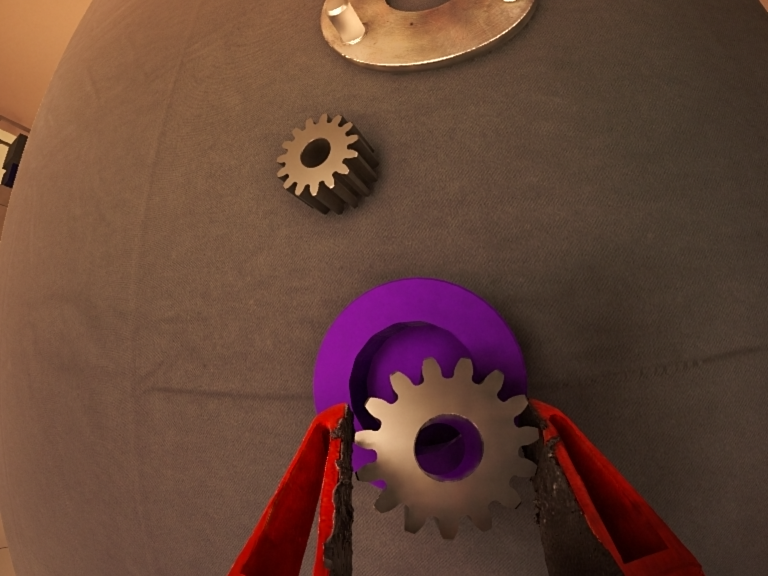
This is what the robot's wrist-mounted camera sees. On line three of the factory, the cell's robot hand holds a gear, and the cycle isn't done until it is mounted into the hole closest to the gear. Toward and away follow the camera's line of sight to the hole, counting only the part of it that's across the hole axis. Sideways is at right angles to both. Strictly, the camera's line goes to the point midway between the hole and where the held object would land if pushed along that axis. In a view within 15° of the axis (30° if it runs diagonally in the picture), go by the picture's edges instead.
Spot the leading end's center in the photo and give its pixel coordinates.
[438, 449]
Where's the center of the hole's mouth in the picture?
[411, 388]
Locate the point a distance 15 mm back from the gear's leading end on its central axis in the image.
[444, 448]
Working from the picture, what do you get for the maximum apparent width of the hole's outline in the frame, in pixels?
135
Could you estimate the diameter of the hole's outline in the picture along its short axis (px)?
130
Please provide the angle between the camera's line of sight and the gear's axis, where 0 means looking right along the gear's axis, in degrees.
5
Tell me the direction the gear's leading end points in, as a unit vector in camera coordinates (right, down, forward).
[0.05, 0.40, 0.91]
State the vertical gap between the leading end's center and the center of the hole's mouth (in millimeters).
11
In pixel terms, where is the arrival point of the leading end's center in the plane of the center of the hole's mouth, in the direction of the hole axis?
[446, 441]
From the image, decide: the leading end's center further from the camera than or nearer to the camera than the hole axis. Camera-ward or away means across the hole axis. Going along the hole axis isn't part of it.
Nearer
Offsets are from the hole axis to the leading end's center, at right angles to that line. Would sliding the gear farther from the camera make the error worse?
No
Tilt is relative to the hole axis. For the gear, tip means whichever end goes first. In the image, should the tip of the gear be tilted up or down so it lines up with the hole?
up
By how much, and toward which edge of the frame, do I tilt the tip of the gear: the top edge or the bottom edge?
3° toward the top edge
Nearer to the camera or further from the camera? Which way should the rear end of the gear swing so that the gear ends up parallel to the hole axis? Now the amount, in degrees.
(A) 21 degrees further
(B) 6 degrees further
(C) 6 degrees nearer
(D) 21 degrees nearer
A
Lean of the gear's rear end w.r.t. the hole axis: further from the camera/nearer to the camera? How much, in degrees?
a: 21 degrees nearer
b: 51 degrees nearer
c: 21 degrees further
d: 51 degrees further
a
